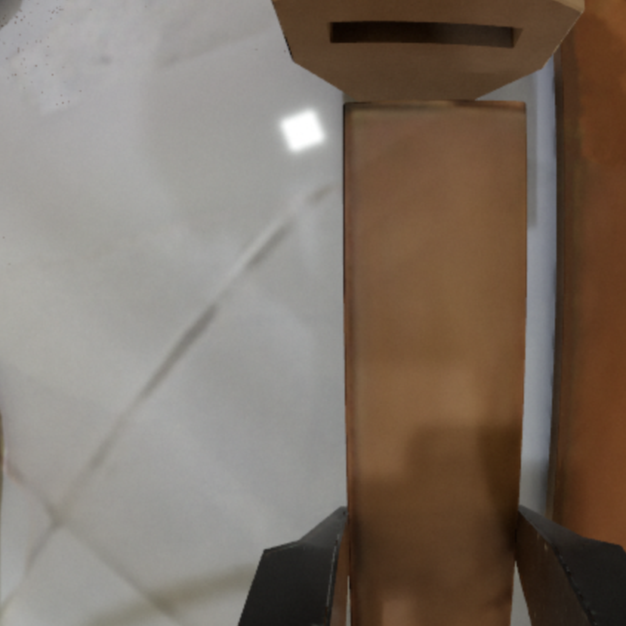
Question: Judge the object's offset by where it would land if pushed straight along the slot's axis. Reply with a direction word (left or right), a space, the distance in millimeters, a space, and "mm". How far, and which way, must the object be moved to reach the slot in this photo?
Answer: left 1.7 mm
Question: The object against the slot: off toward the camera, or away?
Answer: away
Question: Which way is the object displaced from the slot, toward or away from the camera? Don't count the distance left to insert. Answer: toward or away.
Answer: away
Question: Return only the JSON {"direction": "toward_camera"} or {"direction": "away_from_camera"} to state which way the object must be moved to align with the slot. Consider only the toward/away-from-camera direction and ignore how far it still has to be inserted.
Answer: {"direction": "toward_camera"}
